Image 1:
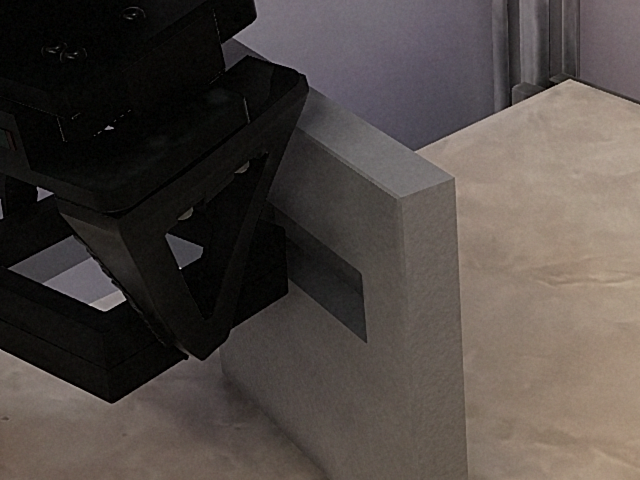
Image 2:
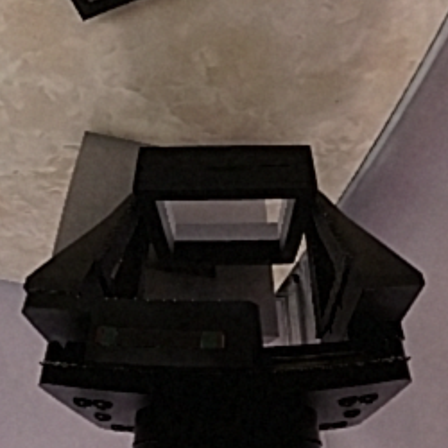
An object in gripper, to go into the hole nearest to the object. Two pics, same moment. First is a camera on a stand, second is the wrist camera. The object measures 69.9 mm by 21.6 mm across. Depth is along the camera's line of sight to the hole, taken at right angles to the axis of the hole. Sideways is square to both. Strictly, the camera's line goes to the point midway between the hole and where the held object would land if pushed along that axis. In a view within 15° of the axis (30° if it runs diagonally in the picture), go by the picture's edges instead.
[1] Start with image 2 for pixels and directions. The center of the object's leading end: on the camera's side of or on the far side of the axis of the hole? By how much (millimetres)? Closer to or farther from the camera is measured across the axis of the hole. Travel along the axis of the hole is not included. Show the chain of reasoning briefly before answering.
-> Image 2: leading end at (227, 247), hole at (159, 251)
Image 1: leading end at (198, 226), hole at (297, 255)
Let g be the gap along the axis, d the offset away from image 2's camera, and s the offset to the right in image 2
s ≈ 30.3 mm
In image 2 it looks 15.2 mm out along the axis: 0.5 g + 0.86 d - 0.12 s = 15.2
In image 1 it looks 24.5 mm out along the axis: 0.92 g + 0.33 d + 0.21 s = 24.5
Solving: g = 15.0 mm, d = 13.2 mm
So: 13.2 mm to the far side

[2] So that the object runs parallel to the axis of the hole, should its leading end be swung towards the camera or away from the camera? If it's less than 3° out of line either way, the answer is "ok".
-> Towards

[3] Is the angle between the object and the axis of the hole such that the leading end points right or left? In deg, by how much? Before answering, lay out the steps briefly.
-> Leading end at (227, 247)
50 mm back along its center line: (225, 195)
If it were straight, that would be at (264, 192)
The difference has a component of 33.7 px left
At about 2.33 px/mm, that's 33.7 / 2.33 = 14.5 mm
Its tail end leans asin(14.5 / 50) = 17° that way, so its leading end points right
So: 17° right
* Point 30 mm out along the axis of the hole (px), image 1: (203, 290)
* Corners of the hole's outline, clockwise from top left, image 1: (234, 175), (361, 273), (367, 344), (243, 240)
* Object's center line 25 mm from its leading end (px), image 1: (137, 260)
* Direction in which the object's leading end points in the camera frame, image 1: [0.64, -0.39, 0.67]
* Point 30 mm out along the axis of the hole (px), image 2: (171, 222)
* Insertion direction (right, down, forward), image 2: [-0.36, 0.62, 0.70]
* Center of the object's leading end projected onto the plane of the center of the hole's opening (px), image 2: (218, 260)
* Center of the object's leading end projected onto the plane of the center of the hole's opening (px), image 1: (242, 210)

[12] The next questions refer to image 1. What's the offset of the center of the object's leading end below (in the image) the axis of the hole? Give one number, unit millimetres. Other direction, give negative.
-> -17.7

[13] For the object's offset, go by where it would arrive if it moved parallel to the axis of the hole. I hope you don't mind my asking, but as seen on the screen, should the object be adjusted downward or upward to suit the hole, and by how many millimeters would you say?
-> Downward, 17.7 mm
